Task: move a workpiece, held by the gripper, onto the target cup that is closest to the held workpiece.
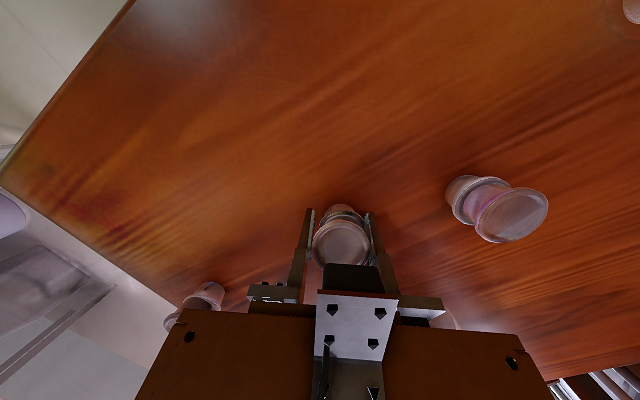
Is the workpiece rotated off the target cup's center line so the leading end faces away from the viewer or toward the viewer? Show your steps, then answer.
If it were straight, the workpiece would be seen about 37° from end-on
It's seen about 22° from end-on
Its back end leans 37 - 22 = 15° toward the viewer, so its leading end points away from the viewer
=> Away
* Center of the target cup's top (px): (342, 232)
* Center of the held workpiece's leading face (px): (338, 236)
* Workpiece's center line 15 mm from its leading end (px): (339, 244)
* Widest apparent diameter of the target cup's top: 48 px
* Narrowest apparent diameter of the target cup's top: 39 px
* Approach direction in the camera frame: [0.03, -0.44, 0.90]
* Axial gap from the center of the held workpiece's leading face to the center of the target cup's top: 5.2 mm
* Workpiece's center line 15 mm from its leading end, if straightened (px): (339, 248)
